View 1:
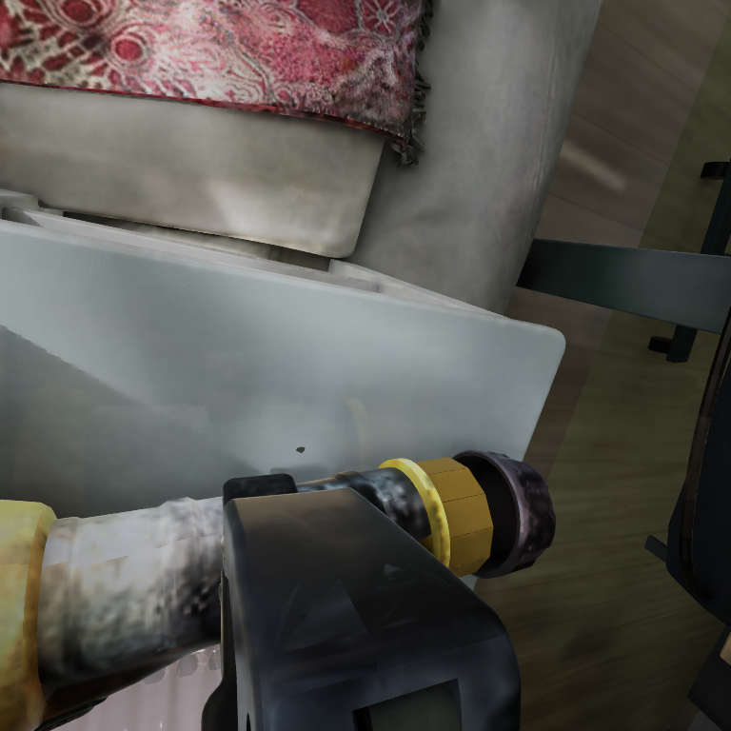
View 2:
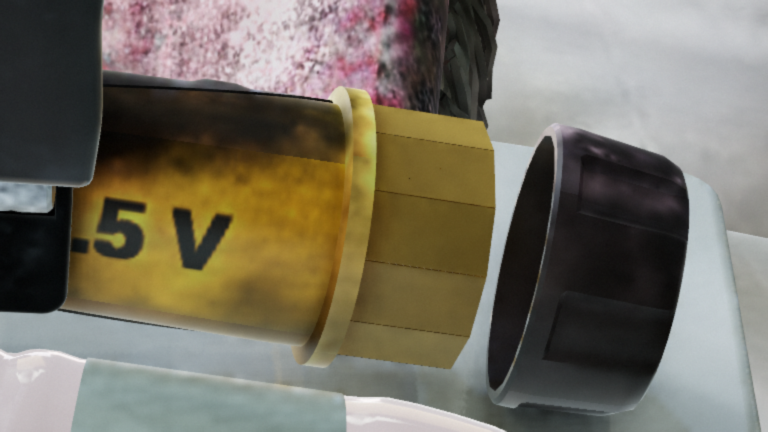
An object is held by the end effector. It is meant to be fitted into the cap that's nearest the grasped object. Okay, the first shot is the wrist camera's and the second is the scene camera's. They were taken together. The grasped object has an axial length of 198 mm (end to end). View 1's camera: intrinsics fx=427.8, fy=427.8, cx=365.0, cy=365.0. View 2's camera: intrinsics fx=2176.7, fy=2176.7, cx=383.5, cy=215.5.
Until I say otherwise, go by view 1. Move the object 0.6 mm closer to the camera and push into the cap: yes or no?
No. That move goes the wrong way. Tilt the object's back end 7° up in the image and 4° closer to the camera, pivoting on its leading end. Move the object 0.6 mm farther from the camera. Then push it straight in.
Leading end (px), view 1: x=452, y=513
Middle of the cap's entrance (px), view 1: x=472, y=511
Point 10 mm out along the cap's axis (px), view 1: x=454, y=512
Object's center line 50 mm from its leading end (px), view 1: x=343, y=538
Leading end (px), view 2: x=458, y=245
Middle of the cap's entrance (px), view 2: x=520, y=262
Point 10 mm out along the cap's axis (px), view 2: x=466, y=251
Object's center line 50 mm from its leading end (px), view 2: x=185, y=206
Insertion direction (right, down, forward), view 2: [0.97, 0.21, 0.08]
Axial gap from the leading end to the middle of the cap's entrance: 11.6 mm
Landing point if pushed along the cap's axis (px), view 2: x=521, y=259
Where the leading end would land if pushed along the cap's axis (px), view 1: x=473, y=512
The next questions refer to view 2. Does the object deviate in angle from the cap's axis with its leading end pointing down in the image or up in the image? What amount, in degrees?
Up, 4°
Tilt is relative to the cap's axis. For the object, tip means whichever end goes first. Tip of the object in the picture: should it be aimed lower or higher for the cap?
lower
